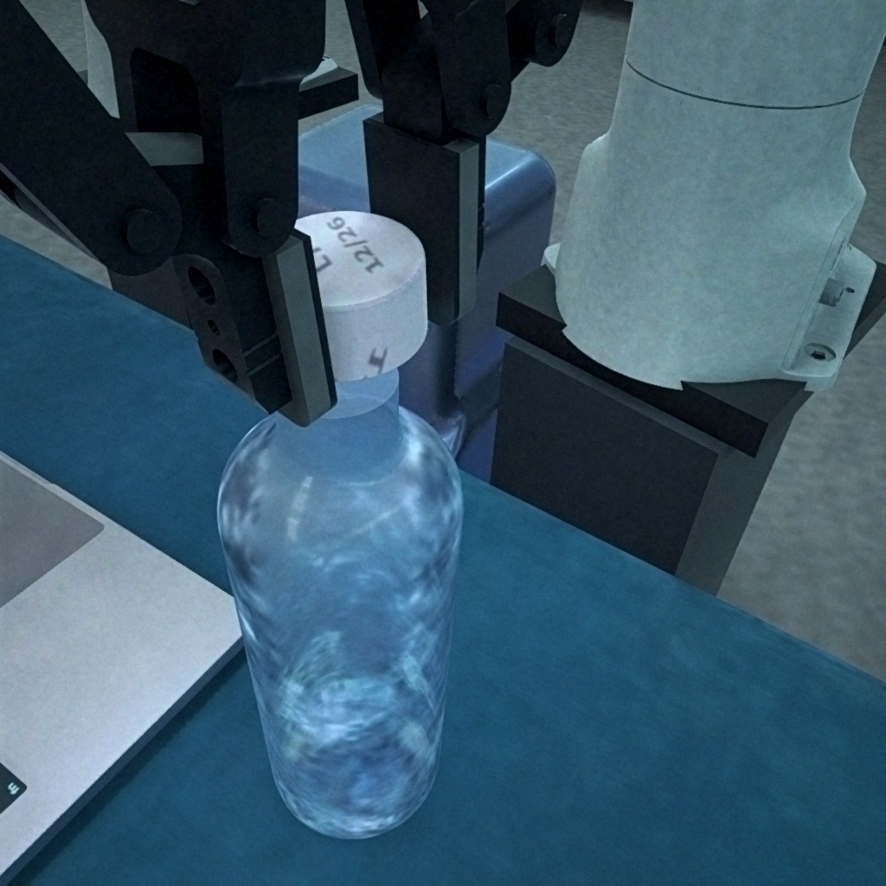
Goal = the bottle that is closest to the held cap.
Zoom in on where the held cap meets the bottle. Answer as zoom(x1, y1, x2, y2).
zoom(200, 200, 490, 490)
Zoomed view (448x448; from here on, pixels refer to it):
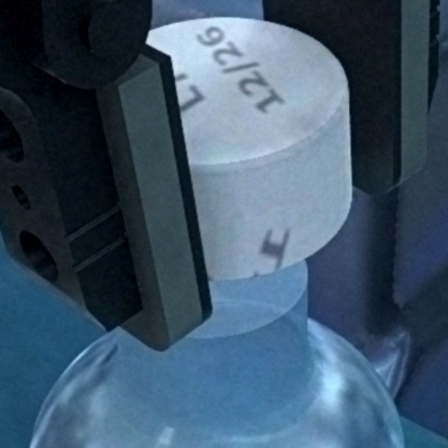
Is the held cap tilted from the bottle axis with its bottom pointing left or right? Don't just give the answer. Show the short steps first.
Bottom at (225, 198)
10 mm back along its center line: (218, 133)
If it were straight, that would be at (222, 130)
The difference has a component of 4.2 px left
At about 8.25 px/mm, that's 4.2 / 8.25 = 0.5 mm
Its rear end leans asin(0.5 / 10) = 3° that way, so its bottom points right
So: Right
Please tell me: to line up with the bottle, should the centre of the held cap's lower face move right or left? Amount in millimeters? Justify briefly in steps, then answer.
Bottom at (225, 198), bottle at (210, 273)
Gap along the axis ≈ 10.7 mm
Pushed straight on, it lands at (229, 265)
Its miss has a component of 19.9 px right
Scale that way ≈ 7.58 px/mm
Offset = 19.9 / 7.58 = 2.6 mm
So: Left, 2.6 mm
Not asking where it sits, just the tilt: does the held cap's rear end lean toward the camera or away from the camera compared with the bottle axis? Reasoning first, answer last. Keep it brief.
If it were straight, the held cap would be seen about 56° from end-on
It's seen about 52° from end-on
Its rear end leans 56 - 52 = 4° toward the camera, so its bottom points away from the camera
So: Toward
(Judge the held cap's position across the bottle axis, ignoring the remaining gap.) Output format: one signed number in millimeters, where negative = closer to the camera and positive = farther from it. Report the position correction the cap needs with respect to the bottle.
-1.5
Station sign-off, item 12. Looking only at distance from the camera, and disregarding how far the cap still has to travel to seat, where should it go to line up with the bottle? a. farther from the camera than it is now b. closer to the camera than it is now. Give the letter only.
b
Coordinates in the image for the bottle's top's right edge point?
(309, 268)
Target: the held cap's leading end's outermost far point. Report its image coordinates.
(220, 126)
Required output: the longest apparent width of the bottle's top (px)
198 px
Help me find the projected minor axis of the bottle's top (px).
120 px
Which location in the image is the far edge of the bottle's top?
(207, 216)
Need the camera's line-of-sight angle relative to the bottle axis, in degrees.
52°
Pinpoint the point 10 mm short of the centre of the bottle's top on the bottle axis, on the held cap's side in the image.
(205, 211)
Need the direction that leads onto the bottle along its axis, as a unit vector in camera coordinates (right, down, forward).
[-0.04, 0.74, 0.67]
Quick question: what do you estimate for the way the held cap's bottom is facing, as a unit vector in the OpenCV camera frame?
[0.01, 0.70, 0.72]
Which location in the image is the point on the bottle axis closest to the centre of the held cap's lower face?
(205, 206)
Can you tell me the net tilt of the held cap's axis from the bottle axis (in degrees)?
4°
